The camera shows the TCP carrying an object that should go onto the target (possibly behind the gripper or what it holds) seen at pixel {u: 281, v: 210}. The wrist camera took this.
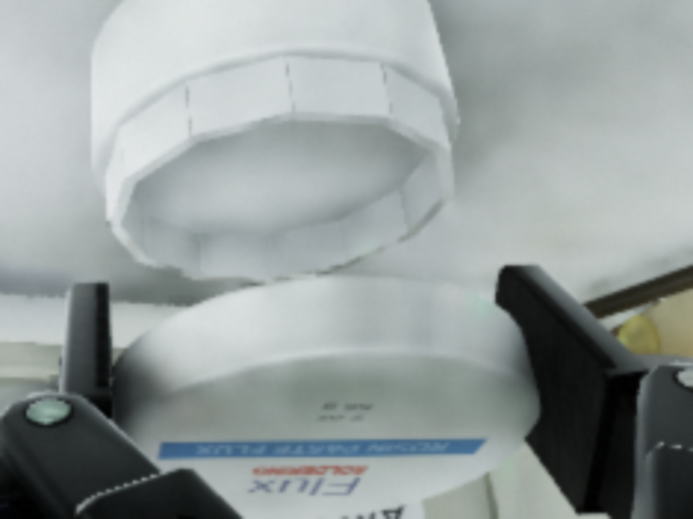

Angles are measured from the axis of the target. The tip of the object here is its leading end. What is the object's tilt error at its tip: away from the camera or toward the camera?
The tip is off by 7.4° away from the camera.

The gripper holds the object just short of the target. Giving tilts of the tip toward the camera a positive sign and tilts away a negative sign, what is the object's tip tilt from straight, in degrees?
-7.4°

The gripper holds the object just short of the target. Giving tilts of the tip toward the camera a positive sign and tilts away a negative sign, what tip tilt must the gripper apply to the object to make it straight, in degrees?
+7.4°
